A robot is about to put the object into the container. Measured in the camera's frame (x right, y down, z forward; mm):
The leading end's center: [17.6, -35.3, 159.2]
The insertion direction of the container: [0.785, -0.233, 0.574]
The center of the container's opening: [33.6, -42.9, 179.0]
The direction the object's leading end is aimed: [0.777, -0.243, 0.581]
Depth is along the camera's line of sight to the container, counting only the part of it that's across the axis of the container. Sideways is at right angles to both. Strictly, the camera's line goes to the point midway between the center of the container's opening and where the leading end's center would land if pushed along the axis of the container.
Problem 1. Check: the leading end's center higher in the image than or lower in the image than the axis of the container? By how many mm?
Lower, 1.1 mm
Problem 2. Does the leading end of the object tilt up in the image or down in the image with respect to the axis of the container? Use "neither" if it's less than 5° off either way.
neither
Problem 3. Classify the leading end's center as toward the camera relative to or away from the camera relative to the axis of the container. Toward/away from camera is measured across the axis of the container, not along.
Toward
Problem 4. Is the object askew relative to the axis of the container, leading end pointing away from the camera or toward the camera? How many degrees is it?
Away, 0.7°
